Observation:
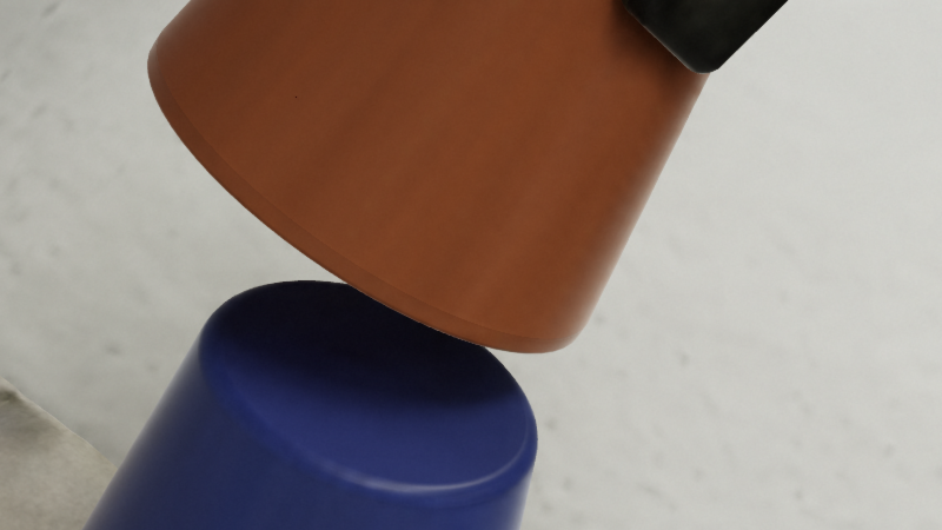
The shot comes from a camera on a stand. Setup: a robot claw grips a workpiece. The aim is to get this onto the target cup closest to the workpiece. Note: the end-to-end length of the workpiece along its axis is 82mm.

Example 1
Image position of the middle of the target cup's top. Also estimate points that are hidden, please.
(373, 380)

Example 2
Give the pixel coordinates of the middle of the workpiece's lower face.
(365, 191)

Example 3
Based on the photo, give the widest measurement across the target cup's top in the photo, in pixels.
346 px

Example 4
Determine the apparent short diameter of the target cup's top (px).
186 px

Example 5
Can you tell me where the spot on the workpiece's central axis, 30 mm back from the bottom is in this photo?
(473, 35)

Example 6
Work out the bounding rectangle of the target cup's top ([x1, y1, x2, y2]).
[206, 275, 537, 492]

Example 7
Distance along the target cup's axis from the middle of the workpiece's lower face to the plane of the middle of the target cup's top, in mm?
18.3 mm

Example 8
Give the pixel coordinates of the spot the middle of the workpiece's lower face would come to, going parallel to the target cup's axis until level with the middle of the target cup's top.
(328, 287)

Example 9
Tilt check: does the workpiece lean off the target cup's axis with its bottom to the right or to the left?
Left

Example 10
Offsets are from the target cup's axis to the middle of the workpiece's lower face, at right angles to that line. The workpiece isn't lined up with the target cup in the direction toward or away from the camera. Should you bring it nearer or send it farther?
Nearer

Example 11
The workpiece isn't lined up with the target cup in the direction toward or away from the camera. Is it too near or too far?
Too far

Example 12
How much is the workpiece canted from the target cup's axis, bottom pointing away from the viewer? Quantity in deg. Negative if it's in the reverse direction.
-11

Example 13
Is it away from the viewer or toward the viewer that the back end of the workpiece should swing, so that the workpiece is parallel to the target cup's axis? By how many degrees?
Toward, 11°
